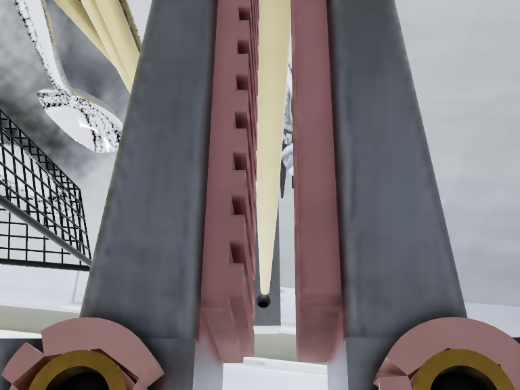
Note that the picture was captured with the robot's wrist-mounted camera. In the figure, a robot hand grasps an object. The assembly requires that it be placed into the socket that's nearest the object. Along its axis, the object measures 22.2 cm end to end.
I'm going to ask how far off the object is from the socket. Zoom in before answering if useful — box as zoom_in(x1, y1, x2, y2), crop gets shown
zoom_in(230, 240, 330, 340)
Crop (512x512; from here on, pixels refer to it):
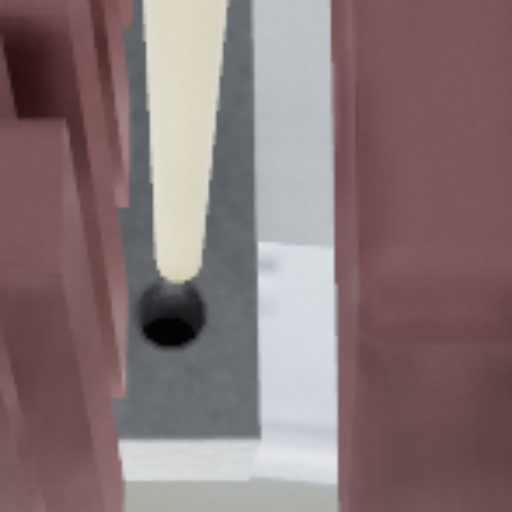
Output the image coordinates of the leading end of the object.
[178, 262]
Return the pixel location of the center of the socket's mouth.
[171, 313]
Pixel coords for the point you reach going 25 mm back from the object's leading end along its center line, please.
[180, 193]
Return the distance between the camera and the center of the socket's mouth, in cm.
29.8 cm
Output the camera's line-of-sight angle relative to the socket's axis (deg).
9.1 deg
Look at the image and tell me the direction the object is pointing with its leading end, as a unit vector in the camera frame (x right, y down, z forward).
[0.00, 0.37, 0.93]
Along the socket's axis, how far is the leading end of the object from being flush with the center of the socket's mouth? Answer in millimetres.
Can't tell exactly when looking along the axis: about 0 to 19 mm. A look from the side would help.
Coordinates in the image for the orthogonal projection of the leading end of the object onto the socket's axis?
[172, 289]
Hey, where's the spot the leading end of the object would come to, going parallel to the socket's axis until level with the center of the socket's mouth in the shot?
[176, 287]
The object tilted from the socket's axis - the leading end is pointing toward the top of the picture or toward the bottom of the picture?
down
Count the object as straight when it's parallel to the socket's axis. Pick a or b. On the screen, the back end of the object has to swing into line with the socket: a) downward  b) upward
a
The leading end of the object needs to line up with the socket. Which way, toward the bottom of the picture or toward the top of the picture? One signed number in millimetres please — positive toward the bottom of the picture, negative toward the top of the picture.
2.4
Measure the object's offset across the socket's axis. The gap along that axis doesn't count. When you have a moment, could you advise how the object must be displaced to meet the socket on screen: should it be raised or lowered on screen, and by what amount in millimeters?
Lowered, 2.4 mm
